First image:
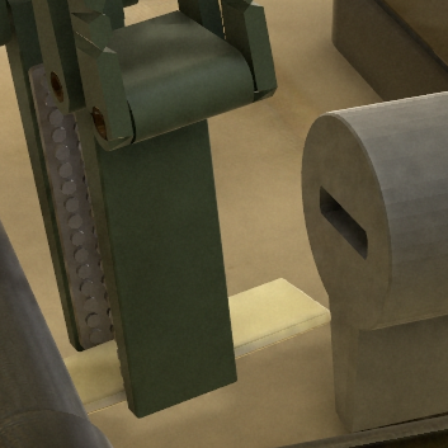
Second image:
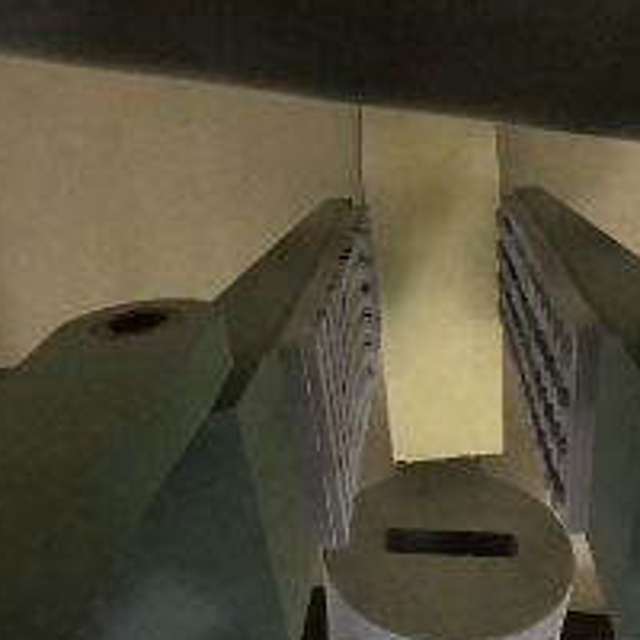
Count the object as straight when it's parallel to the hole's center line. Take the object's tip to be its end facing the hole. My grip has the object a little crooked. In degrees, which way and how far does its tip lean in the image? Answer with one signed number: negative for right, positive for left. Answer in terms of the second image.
-7°

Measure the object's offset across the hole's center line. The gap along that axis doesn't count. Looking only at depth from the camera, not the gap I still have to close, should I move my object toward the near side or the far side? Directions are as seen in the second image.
Toward the near side.

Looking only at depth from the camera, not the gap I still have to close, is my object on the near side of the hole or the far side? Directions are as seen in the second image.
It's on the far side.

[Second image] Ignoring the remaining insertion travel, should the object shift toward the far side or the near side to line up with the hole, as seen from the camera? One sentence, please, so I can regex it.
It should shift toward the near side.

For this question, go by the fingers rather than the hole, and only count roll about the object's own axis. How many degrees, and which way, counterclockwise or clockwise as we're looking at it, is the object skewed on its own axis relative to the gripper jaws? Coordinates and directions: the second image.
5 degrees counterclockwise

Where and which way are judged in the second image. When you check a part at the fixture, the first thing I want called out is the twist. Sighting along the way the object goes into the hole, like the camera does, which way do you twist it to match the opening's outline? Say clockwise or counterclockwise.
clockwise

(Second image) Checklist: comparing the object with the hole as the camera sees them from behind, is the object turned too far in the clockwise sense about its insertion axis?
No

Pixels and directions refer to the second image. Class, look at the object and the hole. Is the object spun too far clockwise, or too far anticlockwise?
anticlockwise

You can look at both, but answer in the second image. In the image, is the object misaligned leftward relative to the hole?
Yes

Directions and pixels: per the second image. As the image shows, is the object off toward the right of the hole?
No

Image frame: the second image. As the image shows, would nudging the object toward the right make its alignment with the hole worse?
No

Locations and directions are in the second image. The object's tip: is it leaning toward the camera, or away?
toward

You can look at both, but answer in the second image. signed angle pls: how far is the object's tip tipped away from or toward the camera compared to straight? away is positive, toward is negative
-6°
